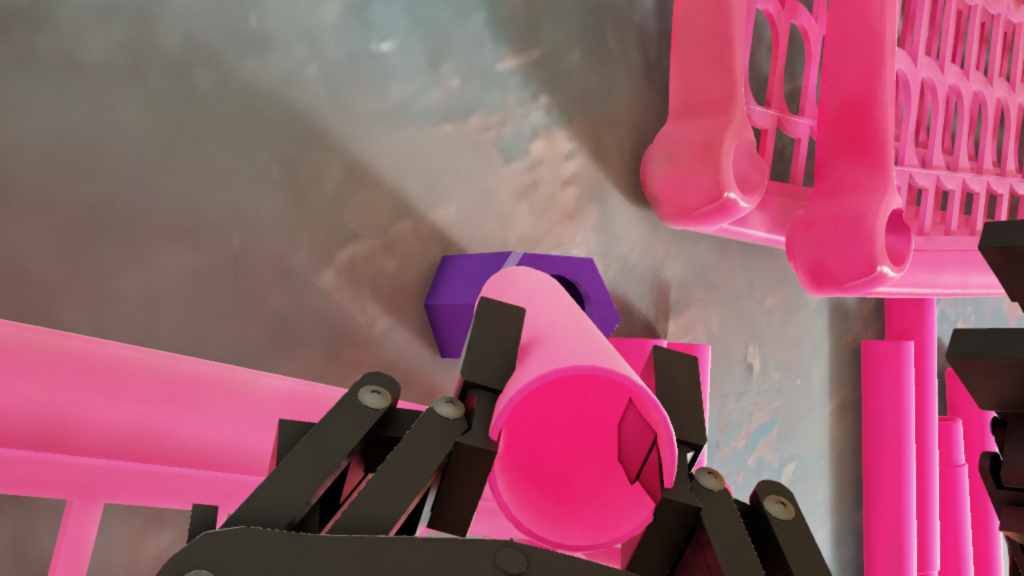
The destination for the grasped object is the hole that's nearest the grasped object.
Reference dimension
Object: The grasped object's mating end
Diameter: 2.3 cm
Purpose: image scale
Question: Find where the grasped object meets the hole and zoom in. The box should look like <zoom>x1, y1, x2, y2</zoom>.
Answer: <zoom>360, 160, 620, 420</zoom>
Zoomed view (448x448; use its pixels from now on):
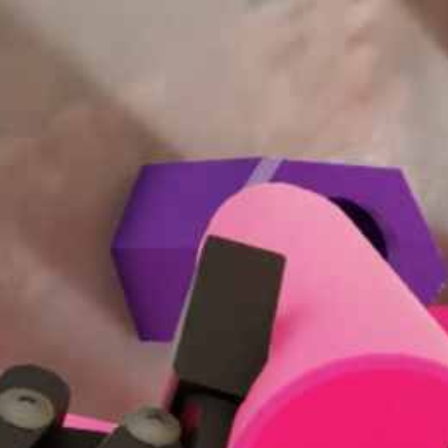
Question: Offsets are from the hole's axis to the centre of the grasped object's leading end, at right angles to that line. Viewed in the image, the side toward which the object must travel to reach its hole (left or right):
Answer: Right
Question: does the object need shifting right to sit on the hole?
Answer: yes
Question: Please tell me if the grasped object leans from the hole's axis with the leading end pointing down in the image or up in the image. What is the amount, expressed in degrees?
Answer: 3.5° up
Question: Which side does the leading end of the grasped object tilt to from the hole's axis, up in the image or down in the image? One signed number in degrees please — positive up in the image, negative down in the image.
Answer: +3.5
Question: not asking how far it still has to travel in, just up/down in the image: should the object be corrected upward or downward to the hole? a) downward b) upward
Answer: a
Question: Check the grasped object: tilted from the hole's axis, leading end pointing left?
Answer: No
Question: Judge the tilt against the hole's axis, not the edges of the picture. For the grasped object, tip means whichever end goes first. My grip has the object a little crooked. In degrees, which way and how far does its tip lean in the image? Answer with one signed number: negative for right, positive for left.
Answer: -3.5°
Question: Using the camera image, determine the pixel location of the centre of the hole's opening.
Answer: (334, 266)
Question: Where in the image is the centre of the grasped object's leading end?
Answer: (273, 252)
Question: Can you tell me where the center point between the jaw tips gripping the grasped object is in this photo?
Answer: (367, 376)
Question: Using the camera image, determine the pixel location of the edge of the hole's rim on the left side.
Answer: (265, 267)
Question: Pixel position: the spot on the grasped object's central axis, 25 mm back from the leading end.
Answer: (281, 272)
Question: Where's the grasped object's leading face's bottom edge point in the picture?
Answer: (273, 322)
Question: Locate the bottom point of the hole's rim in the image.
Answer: (334, 336)
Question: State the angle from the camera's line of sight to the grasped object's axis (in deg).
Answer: 7.6
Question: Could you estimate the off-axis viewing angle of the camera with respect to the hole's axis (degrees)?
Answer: 9.1
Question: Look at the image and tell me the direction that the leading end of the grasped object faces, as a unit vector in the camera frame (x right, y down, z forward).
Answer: [-0.04, -0.11, 0.99]
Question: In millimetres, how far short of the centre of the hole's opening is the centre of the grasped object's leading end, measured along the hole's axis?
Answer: Can't tell exactly from nearly end-on: probably 6 to 42 mm. A look from the side would help.
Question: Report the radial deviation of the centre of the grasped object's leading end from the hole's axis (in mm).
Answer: 14
